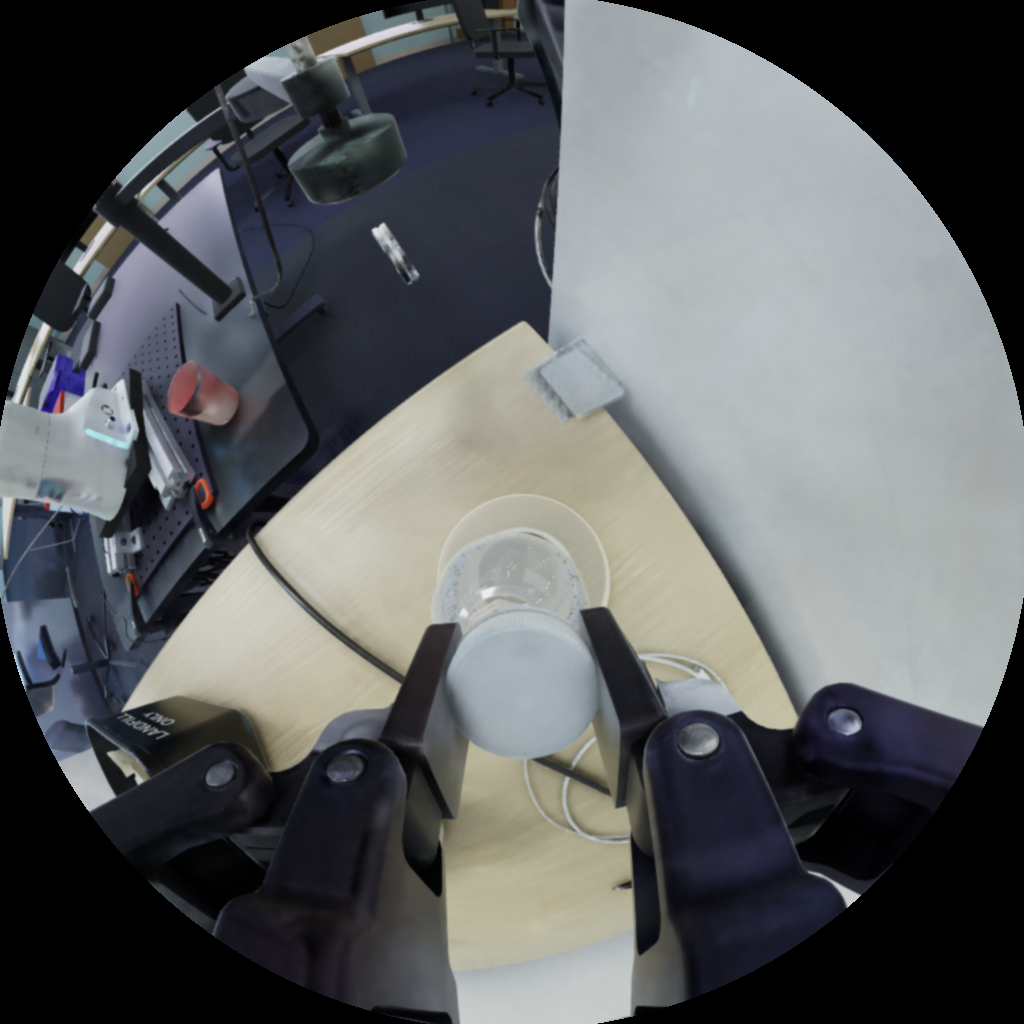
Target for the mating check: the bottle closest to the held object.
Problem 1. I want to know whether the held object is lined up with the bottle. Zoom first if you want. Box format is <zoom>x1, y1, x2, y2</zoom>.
<zoom>400, 500, 630, 730</zoom>
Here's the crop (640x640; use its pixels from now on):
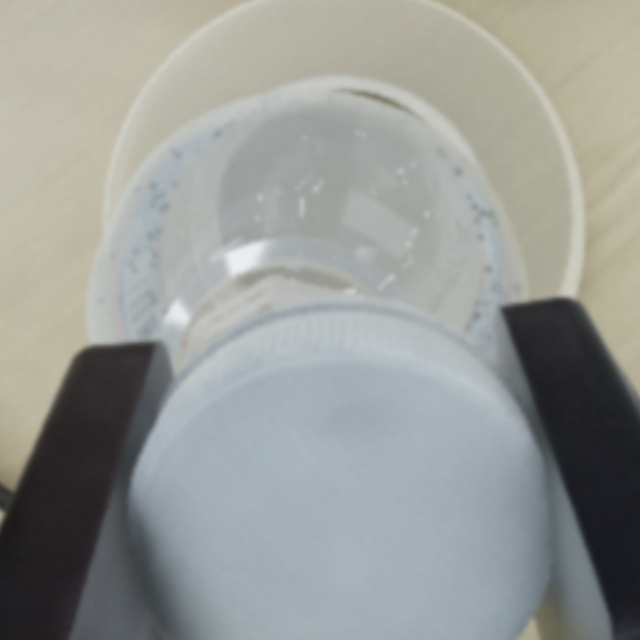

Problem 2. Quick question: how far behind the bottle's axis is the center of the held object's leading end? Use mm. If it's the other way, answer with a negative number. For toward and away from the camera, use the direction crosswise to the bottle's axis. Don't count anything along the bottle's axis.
-3

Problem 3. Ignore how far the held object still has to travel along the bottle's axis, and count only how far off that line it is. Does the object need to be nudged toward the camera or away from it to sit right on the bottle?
Away from it

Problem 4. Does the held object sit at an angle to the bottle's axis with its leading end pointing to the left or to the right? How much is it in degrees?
0°

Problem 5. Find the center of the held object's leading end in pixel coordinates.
[342, 483]

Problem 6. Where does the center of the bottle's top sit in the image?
[284, 400]

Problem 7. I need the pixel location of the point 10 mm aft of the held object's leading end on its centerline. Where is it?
[340, 538]

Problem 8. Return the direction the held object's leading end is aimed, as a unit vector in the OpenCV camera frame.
[0.04, 0.08, 1.00]

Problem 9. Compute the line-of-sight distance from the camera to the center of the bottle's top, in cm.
10.2 cm

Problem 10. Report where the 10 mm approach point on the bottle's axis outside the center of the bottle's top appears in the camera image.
[276, 431]

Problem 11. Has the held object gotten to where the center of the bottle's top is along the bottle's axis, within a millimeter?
no

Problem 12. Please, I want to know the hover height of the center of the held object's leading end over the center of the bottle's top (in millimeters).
28 mm

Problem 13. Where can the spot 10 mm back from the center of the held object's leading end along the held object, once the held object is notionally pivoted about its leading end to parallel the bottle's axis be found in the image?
[339, 539]

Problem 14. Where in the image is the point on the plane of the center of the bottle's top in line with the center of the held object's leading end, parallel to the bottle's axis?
[346, 380]
